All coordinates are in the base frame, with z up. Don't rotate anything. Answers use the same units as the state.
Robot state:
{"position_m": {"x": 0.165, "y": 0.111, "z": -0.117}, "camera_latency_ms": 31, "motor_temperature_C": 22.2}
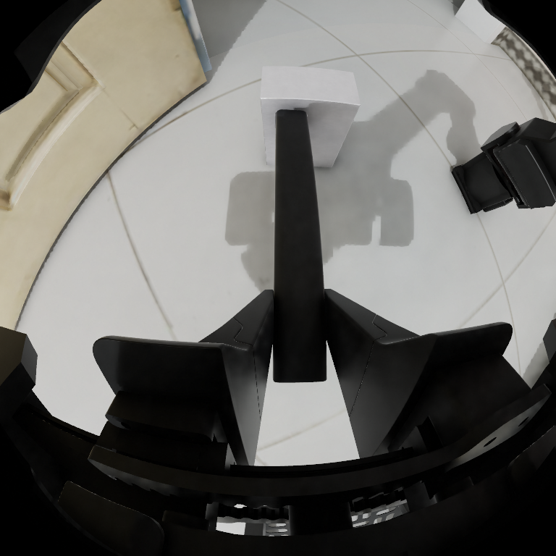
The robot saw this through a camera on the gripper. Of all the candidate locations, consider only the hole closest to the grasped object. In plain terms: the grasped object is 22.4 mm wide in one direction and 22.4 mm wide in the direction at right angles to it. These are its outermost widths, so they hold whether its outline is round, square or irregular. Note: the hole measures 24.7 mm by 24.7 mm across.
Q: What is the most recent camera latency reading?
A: 31 ms
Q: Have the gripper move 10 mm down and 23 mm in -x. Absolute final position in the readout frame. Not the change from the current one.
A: {"x": 0.142, "y": 0.111, "z": -0.127}
